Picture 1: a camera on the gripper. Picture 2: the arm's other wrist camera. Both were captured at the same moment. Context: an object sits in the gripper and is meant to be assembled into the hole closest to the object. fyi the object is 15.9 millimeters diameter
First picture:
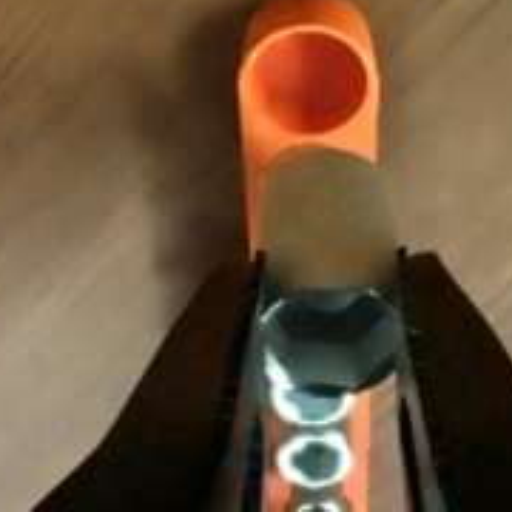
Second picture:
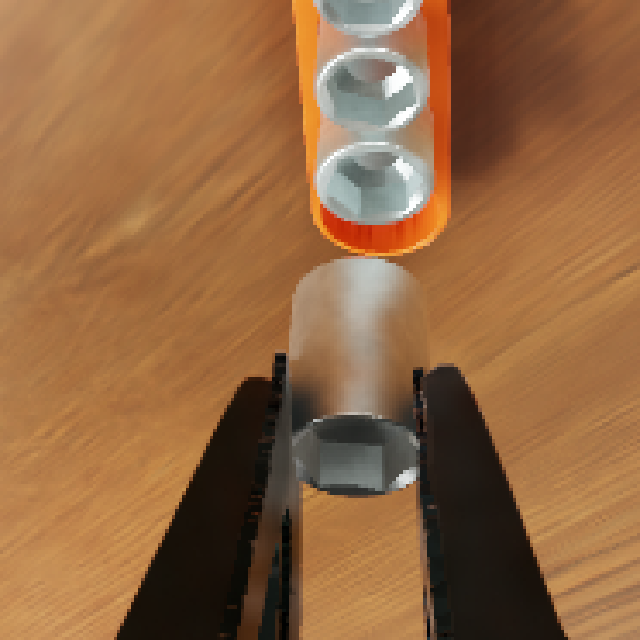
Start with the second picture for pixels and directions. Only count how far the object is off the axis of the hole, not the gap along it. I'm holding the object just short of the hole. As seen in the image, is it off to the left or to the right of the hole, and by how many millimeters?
To the left, 2 mm
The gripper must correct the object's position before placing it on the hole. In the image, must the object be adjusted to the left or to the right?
To the right
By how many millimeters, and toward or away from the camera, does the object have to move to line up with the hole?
5 mm away from the camera.
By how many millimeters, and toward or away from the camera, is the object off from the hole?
5 mm toward the camera.
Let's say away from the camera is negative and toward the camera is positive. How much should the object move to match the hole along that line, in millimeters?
-5 mm
